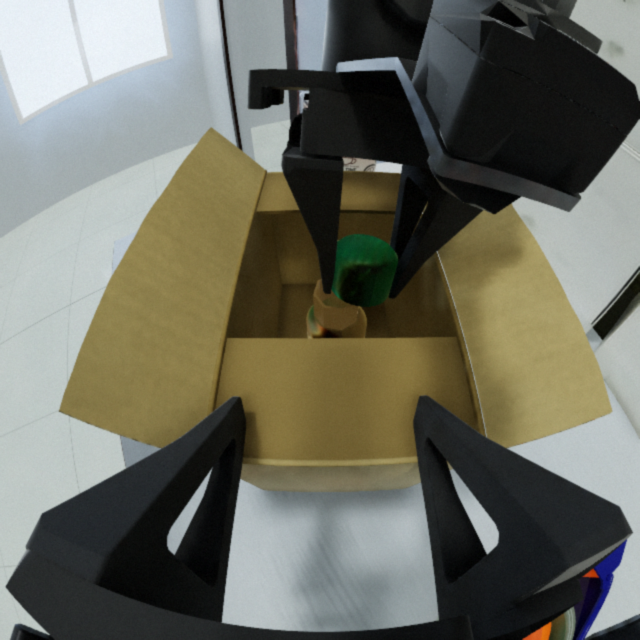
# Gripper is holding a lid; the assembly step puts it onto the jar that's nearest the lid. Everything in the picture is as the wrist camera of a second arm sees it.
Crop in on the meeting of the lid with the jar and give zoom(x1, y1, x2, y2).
zoom(300, 210, 440, 350)
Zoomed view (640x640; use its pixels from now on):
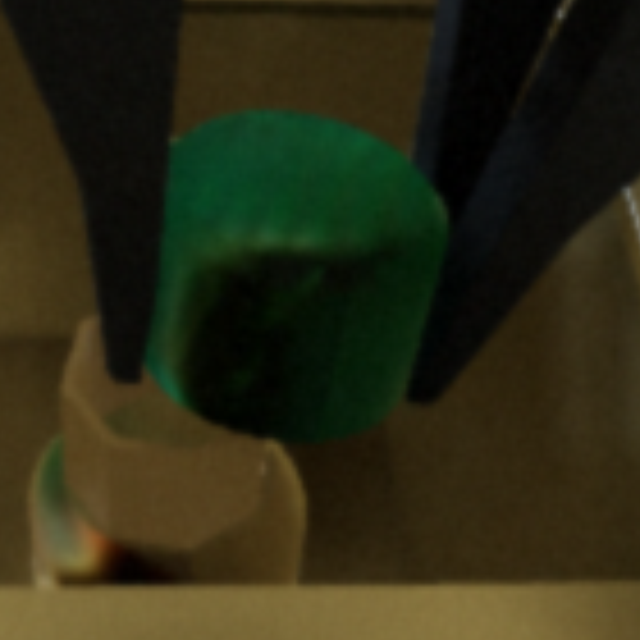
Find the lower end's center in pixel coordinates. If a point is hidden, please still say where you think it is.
[273, 344]
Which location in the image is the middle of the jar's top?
[171, 369]
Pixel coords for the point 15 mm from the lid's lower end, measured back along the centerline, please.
[296, 242]
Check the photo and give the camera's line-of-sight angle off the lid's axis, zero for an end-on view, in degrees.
49.1
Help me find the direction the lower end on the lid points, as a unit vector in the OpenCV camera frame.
[-0.08, 0.66, 0.75]
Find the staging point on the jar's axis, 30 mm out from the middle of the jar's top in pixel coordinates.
[180, 181]
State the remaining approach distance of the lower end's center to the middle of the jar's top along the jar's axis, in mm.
7 mm
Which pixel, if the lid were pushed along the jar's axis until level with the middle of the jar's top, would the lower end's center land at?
[268, 384]
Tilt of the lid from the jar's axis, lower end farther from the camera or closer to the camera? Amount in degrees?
6.6° closer
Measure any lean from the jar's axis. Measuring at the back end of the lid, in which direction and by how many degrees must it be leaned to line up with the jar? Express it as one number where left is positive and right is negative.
+4.2°
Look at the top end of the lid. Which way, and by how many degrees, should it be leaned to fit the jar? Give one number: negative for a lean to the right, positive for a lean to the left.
+4.2°
